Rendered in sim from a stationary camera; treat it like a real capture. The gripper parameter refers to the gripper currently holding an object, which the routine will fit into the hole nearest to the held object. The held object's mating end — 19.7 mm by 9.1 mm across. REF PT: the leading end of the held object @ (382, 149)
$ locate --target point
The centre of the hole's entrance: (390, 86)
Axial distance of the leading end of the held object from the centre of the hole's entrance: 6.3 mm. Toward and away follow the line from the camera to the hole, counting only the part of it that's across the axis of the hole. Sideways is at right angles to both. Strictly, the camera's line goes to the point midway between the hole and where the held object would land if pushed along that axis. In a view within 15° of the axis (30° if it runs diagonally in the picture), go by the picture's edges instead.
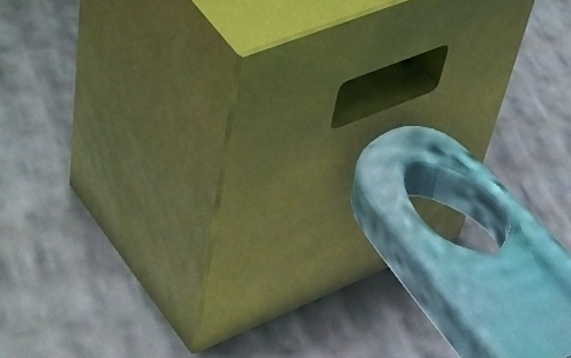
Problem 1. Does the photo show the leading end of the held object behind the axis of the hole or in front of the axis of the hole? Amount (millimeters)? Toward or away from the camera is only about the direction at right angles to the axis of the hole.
1.5 mm behind

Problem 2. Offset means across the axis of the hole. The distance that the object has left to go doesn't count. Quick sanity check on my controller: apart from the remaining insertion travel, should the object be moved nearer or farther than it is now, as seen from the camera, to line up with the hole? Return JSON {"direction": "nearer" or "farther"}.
{"direction": "nearer"}

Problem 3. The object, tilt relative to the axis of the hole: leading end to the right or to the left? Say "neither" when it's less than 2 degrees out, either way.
neither

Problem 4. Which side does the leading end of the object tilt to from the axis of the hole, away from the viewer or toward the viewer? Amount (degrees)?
1 degree away

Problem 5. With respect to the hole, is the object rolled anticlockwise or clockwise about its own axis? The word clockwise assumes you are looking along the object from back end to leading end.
anticlockwise

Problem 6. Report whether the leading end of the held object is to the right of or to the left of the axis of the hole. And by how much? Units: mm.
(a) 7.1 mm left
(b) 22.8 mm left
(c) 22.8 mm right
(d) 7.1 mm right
a

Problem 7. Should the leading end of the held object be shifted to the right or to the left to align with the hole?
right
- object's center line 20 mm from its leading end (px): (461, 239)
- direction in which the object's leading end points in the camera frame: [-0.58, -0.66, 0.49]
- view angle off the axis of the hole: 59 degrees
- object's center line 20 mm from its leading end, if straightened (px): (462, 239)
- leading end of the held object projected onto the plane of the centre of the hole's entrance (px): (358, 122)
